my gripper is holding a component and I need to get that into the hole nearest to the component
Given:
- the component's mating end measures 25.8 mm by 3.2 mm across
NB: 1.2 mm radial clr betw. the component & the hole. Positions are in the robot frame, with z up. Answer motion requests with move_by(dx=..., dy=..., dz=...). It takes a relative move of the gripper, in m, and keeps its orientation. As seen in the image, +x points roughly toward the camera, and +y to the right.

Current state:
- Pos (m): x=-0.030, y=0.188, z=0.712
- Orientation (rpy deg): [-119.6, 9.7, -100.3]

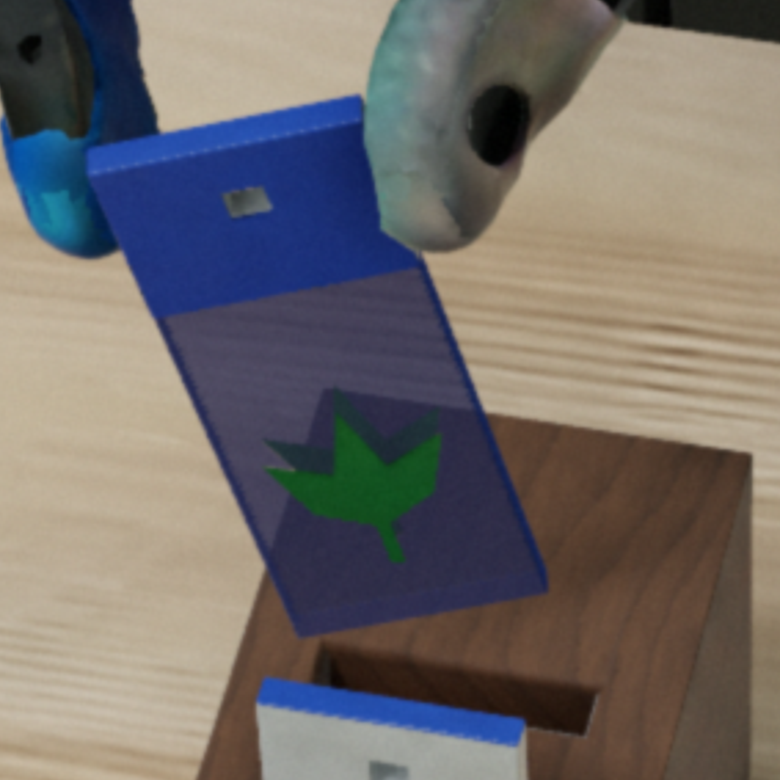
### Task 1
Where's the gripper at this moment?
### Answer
x=-0.030, y=0.188, z=0.712
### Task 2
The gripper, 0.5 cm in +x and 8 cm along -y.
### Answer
move_by(dx=0.005, dy=-0.080, dz=0.000)
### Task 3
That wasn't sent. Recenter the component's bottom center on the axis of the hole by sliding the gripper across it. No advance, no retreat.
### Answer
move_by(dx=0.000, dy=0.003, dz=0.000)
